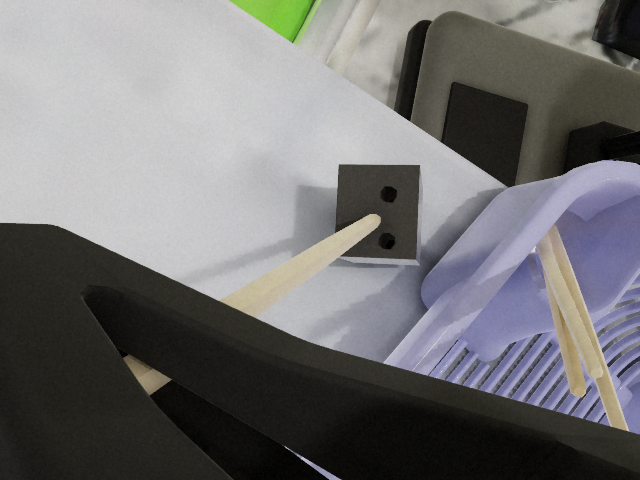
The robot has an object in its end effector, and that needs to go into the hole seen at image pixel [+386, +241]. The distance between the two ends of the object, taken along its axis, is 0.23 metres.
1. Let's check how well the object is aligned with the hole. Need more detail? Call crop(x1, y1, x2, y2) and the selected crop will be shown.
crop(320, 190, 420, 290)
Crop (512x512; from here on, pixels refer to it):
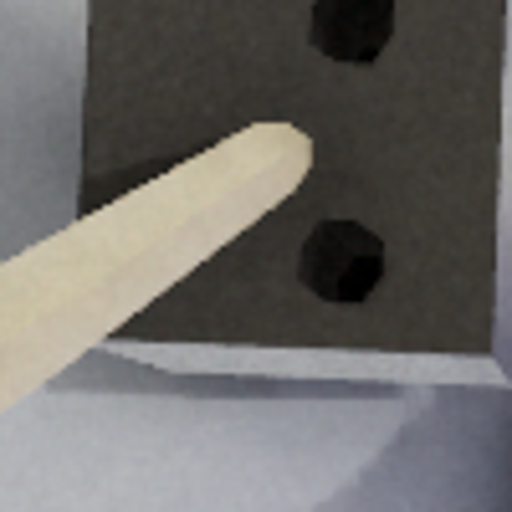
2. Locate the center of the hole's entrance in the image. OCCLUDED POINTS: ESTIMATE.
(341, 261)
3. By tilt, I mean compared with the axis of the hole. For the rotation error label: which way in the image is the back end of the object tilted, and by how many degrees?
Left, 2°
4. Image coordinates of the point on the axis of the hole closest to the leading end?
(333, 253)
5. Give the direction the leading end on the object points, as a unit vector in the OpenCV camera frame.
[0.23, -0.12, 0.97]
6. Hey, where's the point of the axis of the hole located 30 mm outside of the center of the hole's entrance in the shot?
(306, 227)
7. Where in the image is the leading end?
(277, 155)
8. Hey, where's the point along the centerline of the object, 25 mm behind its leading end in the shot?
(232, 184)
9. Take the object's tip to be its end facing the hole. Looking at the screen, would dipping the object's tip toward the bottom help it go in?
Yes
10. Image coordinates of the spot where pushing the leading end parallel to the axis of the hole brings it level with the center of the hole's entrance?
(286, 165)
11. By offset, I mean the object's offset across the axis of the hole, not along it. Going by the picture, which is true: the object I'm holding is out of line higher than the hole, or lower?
higher
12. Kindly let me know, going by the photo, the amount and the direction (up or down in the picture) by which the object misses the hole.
Up, 8 mm
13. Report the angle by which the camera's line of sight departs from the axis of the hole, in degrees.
7°
